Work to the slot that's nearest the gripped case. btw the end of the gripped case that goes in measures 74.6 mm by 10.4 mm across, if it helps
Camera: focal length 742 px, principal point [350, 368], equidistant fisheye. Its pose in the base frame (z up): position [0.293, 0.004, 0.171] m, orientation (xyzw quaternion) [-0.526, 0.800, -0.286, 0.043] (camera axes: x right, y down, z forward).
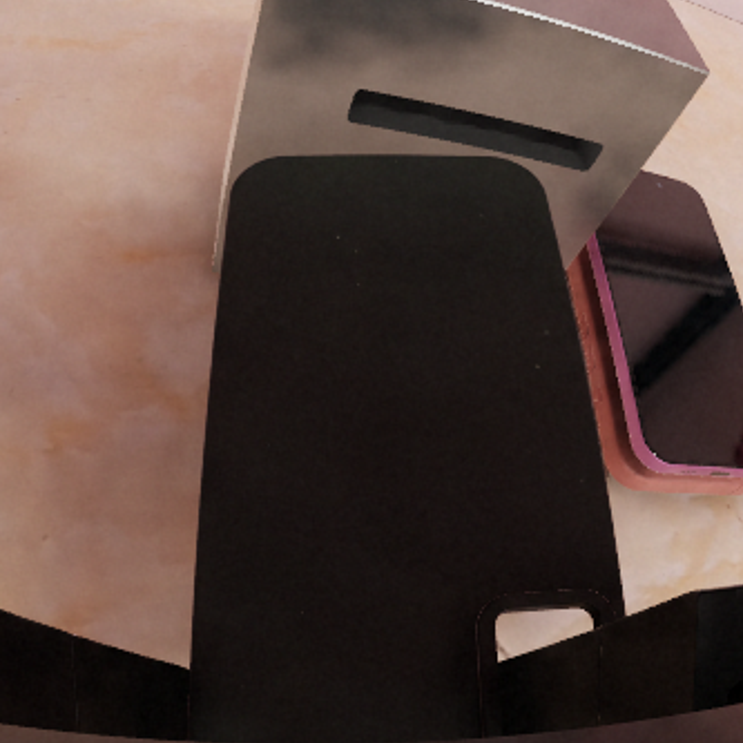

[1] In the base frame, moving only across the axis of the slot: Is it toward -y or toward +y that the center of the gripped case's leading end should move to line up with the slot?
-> -y

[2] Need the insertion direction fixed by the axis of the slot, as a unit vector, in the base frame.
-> [0.90, -0.43, 0.00]

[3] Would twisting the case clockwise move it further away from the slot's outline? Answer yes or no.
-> No

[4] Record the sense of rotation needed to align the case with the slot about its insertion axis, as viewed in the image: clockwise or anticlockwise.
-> clockwise

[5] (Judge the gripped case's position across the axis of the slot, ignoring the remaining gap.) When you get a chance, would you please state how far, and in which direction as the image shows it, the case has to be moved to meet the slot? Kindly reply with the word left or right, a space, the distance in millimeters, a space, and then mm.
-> right 26.0 mm

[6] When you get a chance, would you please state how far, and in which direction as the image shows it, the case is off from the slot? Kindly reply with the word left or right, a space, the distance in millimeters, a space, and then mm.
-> left 26.0 mm

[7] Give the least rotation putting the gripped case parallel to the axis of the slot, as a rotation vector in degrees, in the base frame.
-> [0, 0, 1]

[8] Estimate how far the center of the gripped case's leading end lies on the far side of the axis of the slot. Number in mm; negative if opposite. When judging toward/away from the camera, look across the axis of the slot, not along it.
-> -16.4

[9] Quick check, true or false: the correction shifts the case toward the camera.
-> False
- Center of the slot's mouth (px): [481, 131]
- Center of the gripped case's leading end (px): [387, 166]
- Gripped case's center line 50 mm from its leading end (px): [397, 336]
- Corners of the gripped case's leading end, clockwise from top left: [261, 153], [511, 153], [505, 183], [264, 183]
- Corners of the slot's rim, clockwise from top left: [356, 88], [605, 145], [587, 172], [345, 121]
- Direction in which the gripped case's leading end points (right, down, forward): [-0.01, -0.86, 0.51]
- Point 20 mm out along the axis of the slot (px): [491, 180]
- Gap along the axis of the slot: 26.4 mm
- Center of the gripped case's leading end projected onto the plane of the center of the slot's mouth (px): [381, 100]
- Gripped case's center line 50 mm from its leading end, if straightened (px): [399, 336]
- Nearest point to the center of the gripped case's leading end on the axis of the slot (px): [495, 197]
